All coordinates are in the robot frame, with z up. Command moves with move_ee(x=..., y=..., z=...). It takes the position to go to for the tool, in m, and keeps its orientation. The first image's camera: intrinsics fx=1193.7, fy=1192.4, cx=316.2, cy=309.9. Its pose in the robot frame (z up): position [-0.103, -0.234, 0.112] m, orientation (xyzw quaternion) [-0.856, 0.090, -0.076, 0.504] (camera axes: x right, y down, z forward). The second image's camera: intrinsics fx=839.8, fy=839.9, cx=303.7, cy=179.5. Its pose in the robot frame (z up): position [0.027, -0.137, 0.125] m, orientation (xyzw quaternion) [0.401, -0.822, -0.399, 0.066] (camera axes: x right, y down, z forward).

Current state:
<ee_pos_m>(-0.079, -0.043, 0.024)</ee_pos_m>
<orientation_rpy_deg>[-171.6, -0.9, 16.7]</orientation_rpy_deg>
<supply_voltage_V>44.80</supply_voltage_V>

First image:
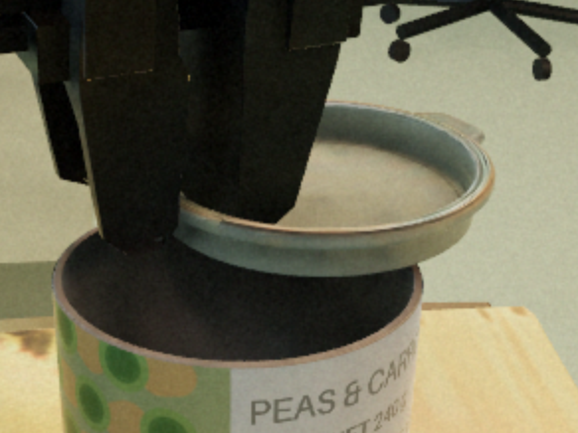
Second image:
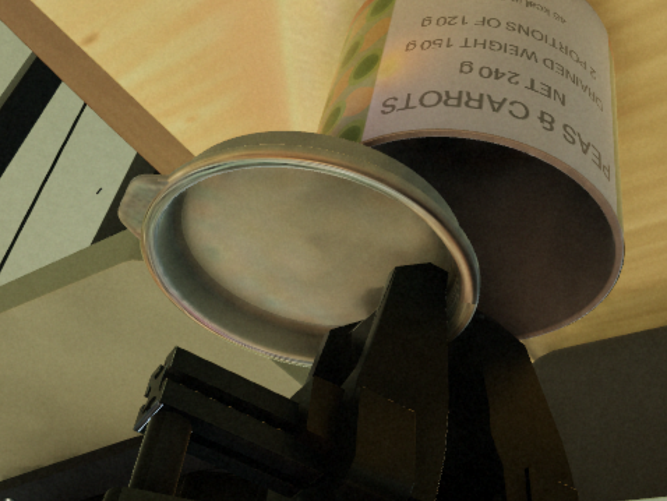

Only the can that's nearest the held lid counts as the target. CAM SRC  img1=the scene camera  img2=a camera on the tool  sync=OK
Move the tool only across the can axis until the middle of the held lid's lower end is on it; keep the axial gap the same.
move_ee(x=-0.097, y=-0.063, z=0.024)
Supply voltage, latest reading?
44.80 V
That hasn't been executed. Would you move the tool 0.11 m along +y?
move_ee(x=-0.079, y=0.067, z=0.024)
